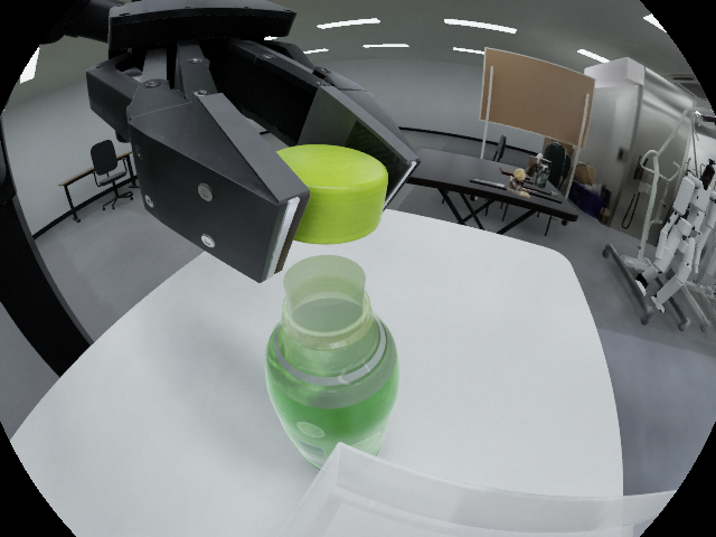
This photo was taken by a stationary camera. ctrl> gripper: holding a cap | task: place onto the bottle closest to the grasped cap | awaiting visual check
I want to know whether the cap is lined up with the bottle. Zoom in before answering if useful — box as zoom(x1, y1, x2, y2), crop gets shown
zoom(190, 150, 440, 400)
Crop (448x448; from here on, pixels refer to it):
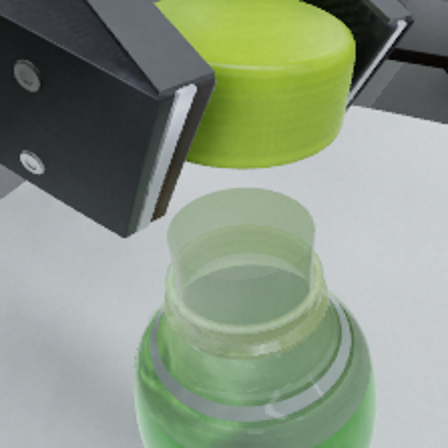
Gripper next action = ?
Swing the cap's top 6° left and 7° to the far side, pivoting on its leading end. Shift the cap 4 mm to the far side. Then guide it straight on.
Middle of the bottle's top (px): (240, 227)
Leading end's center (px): (235, 103)
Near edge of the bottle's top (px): (244, 279)
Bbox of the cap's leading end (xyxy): [126, 58, 343, 169]
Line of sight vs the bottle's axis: 52°
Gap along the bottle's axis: 25 mm
